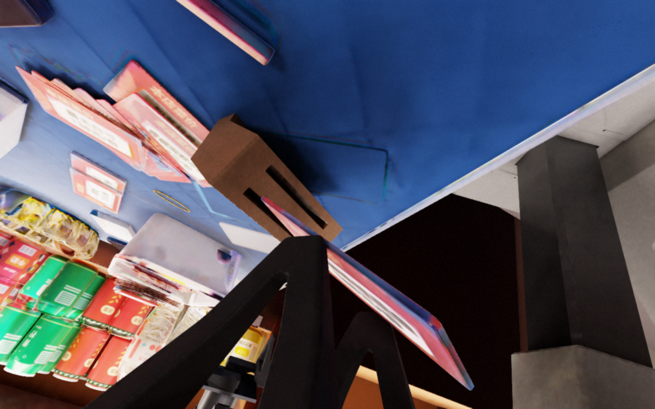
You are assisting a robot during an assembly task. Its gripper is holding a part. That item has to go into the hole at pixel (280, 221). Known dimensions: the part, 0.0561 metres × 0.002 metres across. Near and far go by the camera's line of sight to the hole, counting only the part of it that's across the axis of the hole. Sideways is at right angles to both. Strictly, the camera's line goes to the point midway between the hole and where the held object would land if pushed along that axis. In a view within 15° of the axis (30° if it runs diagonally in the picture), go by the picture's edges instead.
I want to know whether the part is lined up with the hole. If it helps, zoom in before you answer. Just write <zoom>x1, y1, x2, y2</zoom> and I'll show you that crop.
<zoom>160, 9, 560, 409</zoom>
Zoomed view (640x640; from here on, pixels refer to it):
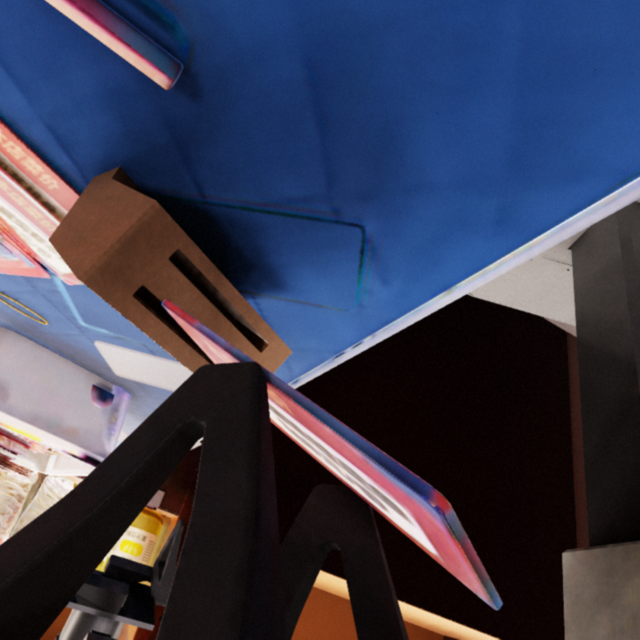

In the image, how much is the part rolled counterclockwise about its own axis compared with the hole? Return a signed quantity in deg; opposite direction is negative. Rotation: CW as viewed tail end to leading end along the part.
-5

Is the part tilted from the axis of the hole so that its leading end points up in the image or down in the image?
down

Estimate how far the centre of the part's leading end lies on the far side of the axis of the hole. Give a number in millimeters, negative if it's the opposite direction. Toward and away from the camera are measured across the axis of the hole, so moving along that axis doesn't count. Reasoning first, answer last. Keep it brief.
Leading end at (214, 358), hole at (192, 339)
Gap along the axis ≈ 28.2 mm
Pushed straight in, it lands at (178, 324)
Its miss has a component of 21.0 px towards the camera
Scale that way ≈ 2.32 px/mm
Offset = 21.0 / 2.32 = 9.1 mm
Final answer: -9.1

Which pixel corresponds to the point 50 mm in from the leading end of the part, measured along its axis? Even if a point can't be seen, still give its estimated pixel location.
(323, 445)

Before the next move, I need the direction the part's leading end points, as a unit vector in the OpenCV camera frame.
[-0.58, -0.32, 0.75]

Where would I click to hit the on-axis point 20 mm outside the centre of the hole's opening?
(217, 363)

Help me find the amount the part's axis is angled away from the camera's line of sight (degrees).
39 deg
